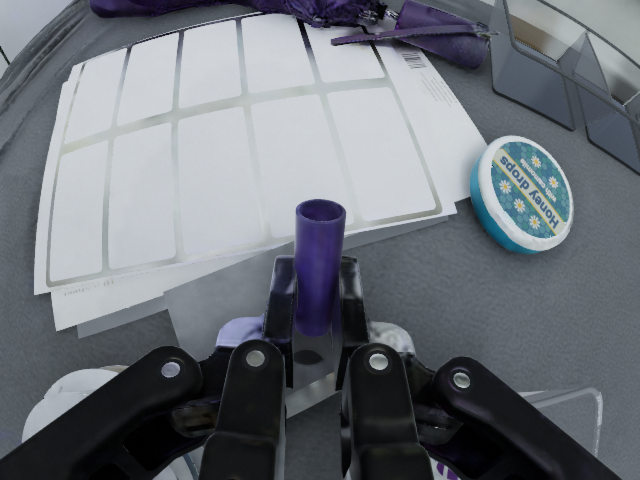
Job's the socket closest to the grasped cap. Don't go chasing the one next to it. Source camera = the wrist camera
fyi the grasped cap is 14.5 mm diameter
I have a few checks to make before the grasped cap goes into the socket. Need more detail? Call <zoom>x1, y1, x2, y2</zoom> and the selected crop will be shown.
<zoom>190, 190, 410, 410</zoom>
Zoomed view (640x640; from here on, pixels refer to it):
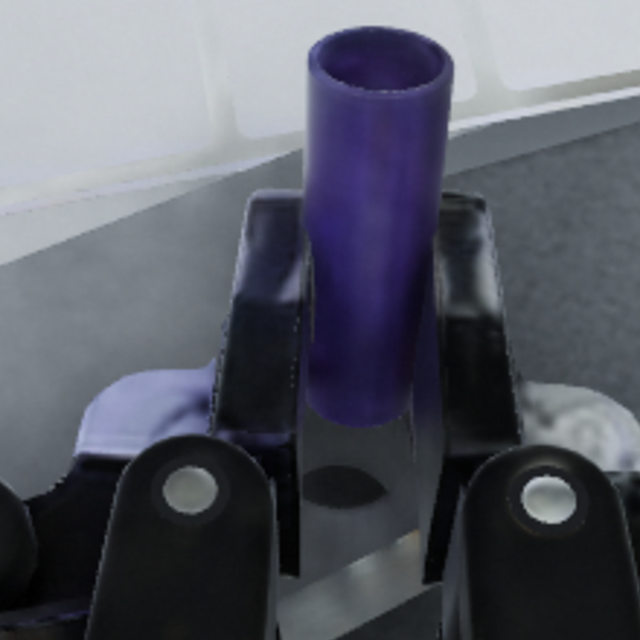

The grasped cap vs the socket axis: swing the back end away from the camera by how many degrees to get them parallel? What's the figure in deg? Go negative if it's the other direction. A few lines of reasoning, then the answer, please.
If it were straight, the grasped cap would be seen about 28° from end-on
It's seen about 42° from end-on
Its back end leans 42 - 28 = 14° away from the camera, so its leading end points toward the camera
Answer: -14

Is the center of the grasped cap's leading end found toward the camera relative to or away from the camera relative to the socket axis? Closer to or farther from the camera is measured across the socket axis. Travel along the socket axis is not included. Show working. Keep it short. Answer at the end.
Leading end at (359, 383), socket at (340, 444)
Gap along the axis ≈ 3.1 mm
Pushed straight in, it lands at (358, 395)
Its miss has a component of 49.7 px away from the camera
Scale that way ≈ 7.2 px/mm
Offset = 49.7 / 7.2 = 6.9 mm
Answer: away

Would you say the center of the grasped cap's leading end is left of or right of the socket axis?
right
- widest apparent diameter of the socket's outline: 140 px
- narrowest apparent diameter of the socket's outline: 125 px
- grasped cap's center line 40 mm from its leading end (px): (377, 104)
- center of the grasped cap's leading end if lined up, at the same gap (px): (341, 433)
